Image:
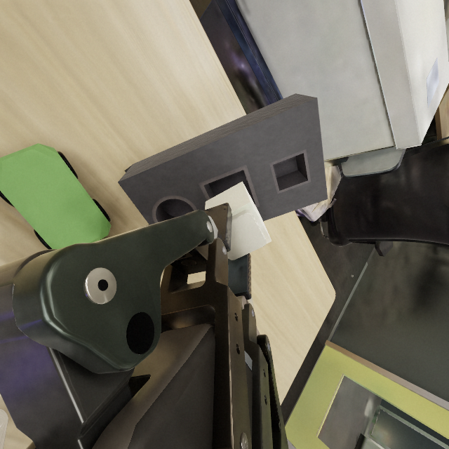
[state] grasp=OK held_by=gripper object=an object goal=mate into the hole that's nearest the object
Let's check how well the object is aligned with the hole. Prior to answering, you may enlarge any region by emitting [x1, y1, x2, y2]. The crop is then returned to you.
[150, 110, 320, 280]
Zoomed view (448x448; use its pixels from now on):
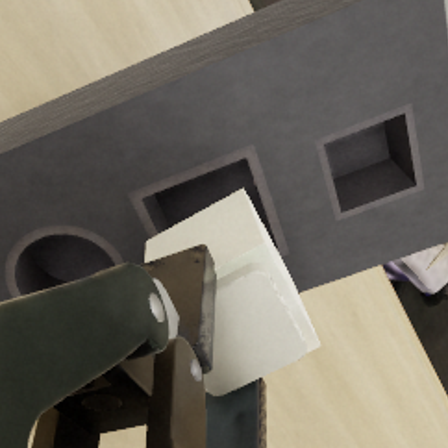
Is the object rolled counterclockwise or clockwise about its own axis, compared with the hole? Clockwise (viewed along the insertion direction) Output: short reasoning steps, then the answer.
Across its leading end, its midline runs from (173, 283) to (267, 233)
Matched to the hole, that would run from (170, 277) to (270, 239)
So it's rolled about 8° counterclockwise
Answer: counterclockwise
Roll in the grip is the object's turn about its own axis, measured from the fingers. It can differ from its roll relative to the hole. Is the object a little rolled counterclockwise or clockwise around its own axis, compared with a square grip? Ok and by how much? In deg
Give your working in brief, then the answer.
Across its leading end, its midline runs from (173, 283) to (267, 233)
Square in the fingers, that would run from (170, 278) to (270, 238)
So it's rolled about 7° counterclockwise
Answer: counterclockwise, 7°
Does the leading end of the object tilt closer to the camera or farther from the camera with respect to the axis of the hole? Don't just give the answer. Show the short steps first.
Leading end at (219, 258)
30 mm back along its center line: (230, 309)
If it were straight, that would be at (231, 319)
The difference has a component of 9.6 px closer to the camera
At about 3.18 px/mm, that's 9.6 / 3.18 = 3.0 mm
Its back end leans asin(3.0 / 30) = 6° that way, so its leading end points farther from the camera
Answer: farther
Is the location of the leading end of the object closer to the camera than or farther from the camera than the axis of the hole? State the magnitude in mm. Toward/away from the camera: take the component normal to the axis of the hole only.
closer, 3.7 mm
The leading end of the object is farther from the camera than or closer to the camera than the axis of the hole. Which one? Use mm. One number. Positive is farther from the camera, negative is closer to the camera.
-3.7
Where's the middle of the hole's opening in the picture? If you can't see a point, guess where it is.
(212, 225)
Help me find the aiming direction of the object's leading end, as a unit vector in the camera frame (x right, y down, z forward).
[-0.05, -0.49, 0.87]
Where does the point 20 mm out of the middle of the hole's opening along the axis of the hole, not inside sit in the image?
(217, 254)
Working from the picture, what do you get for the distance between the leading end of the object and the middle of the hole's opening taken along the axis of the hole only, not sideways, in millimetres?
28.7 mm
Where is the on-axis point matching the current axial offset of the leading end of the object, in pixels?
(220, 269)
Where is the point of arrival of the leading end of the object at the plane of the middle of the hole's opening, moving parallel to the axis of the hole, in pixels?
(211, 215)
